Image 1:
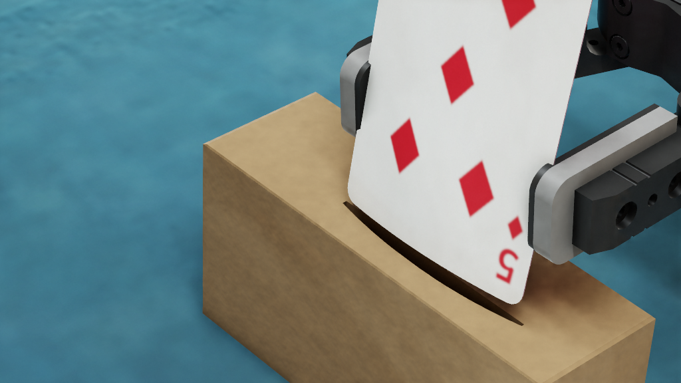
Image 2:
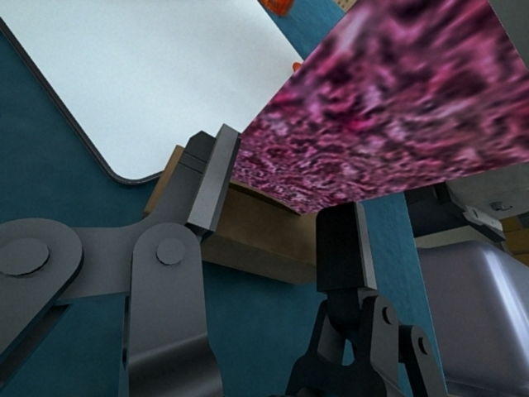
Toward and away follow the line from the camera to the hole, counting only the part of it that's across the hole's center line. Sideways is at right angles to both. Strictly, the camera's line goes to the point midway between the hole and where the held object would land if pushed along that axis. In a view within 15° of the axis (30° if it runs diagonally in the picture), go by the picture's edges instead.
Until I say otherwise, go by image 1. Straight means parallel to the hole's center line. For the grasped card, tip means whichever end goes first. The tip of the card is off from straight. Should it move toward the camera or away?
away

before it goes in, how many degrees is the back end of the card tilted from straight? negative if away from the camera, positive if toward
-10°

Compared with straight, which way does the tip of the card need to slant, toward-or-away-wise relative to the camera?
Away from the camera

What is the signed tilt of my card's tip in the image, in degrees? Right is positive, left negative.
-6°
